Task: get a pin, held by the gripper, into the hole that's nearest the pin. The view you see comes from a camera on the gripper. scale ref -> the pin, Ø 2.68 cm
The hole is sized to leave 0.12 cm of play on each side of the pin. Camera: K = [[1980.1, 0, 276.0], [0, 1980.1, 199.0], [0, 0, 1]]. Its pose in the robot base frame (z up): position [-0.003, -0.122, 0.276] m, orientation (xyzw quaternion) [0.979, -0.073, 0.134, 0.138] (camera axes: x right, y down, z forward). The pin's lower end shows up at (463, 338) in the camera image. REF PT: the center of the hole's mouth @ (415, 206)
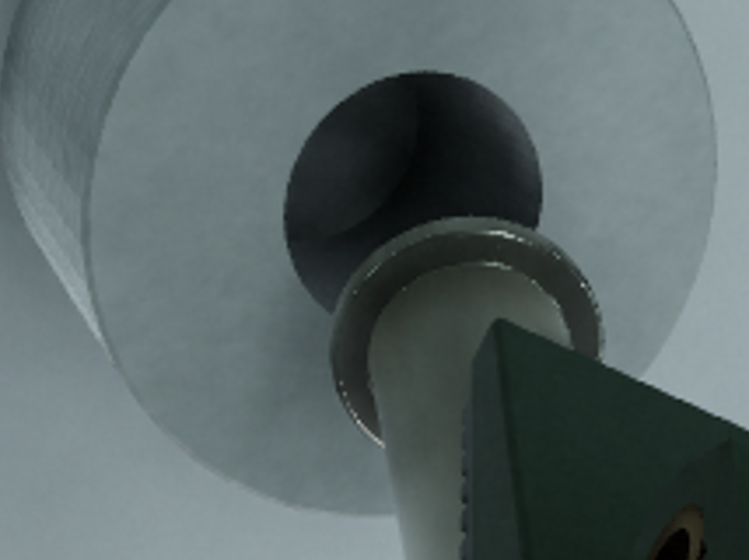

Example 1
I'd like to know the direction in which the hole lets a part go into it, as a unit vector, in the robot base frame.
[0.00, 0.00, -1.00]
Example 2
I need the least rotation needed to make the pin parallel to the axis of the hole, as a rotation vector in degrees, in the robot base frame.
[-6, 15, 0]
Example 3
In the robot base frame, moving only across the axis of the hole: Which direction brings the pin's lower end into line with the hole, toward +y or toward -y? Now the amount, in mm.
+y, 8.8 mm
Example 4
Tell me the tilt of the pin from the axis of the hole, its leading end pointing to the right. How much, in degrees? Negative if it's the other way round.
14
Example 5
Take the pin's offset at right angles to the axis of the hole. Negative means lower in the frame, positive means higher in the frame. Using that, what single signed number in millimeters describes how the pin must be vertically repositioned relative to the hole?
+9.0 mm
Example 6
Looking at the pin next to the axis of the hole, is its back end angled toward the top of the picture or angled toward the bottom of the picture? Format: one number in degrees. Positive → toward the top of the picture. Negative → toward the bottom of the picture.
-8
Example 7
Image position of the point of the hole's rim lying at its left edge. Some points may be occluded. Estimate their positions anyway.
(283, 217)
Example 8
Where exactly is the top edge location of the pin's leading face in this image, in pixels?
(469, 213)
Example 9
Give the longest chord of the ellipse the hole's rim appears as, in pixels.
275 px
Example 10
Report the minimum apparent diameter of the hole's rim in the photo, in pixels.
247 px
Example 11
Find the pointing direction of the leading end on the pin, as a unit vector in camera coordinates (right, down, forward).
[-0.04, -0.39, 0.92]
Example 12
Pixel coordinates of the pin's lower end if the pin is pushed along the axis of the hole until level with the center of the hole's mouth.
(405, 288)
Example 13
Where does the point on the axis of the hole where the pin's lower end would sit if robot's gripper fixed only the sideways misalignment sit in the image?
(475, 250)
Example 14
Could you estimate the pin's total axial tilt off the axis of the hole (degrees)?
16°
